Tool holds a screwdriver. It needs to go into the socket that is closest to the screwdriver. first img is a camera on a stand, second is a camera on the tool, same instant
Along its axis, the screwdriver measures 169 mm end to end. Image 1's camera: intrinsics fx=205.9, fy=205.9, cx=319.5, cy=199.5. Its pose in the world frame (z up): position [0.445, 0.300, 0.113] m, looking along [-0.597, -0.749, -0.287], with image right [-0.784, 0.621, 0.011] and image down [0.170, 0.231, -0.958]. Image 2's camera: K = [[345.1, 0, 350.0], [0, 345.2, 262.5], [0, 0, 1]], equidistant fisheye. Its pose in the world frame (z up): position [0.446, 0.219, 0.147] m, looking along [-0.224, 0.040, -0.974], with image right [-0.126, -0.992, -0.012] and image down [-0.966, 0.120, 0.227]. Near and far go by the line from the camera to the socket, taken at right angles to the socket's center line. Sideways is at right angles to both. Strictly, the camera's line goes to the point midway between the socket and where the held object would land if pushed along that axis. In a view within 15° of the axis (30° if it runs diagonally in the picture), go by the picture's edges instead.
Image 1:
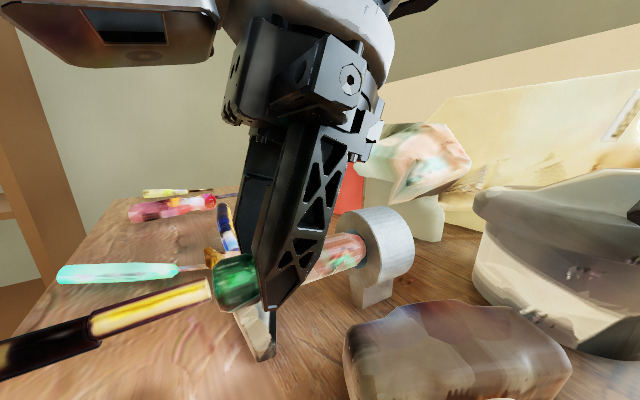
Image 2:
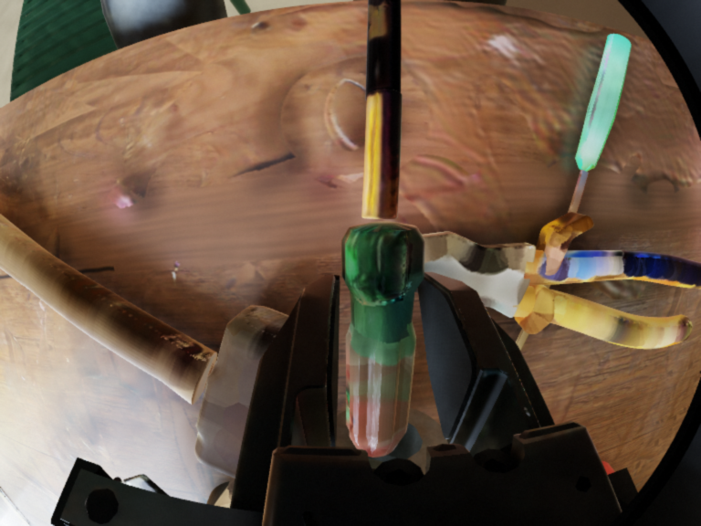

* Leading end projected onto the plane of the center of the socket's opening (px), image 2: x=375, y=446
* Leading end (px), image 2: x=375, y=444
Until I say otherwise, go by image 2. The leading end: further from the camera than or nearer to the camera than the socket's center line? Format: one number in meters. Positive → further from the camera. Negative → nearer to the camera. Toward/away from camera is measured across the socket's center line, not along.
-0.0054
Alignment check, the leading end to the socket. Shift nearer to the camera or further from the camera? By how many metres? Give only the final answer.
Further, 0.0054 m
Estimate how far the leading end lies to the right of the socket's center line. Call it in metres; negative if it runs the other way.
-0.0045
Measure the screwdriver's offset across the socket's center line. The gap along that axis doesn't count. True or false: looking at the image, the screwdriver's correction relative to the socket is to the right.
True
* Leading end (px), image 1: x=358, y=246
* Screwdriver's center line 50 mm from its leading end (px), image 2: x=382, y=328
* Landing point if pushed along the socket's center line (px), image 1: x=359, y=246
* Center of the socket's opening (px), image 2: x=388, y=438
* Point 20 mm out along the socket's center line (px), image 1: x=328, y=255
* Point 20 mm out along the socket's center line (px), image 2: x=394, y=399
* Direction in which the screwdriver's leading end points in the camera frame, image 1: [0.86, -0.14, 0.49]
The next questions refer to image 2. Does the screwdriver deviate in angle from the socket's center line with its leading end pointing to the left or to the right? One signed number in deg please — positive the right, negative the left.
+3
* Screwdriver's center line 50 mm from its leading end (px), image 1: x=285, y=269
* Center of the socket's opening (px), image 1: x=354, y=248
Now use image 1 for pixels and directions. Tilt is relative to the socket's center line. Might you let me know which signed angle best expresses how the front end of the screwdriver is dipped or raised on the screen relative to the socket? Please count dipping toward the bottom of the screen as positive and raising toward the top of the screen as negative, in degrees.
-2°
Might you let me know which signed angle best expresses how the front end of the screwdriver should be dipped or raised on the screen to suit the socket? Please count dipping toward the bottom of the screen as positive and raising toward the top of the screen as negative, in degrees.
+2°
